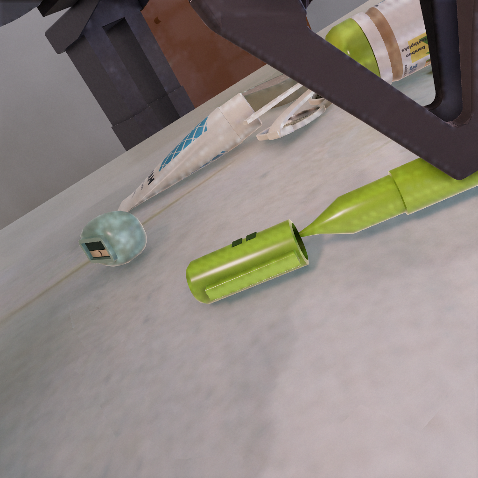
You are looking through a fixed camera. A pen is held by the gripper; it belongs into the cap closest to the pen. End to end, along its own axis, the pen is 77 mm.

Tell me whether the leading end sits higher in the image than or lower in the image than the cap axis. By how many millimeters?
2 mm higher
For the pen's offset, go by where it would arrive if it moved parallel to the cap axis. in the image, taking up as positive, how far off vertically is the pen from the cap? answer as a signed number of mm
+2 mm
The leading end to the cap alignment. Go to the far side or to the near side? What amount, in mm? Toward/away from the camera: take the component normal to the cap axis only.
Unclear from this view: probably between 3 mm to the near side and 7 mm to the far side. I'd look again from closer, or from another side.
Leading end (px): (299, 234)
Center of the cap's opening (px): (299, 241)
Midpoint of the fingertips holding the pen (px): (469, 155)
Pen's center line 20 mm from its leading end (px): (361, 208)
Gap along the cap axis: 1 mm
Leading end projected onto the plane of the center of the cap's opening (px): (297, 236)
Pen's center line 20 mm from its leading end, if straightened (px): (362, 208)
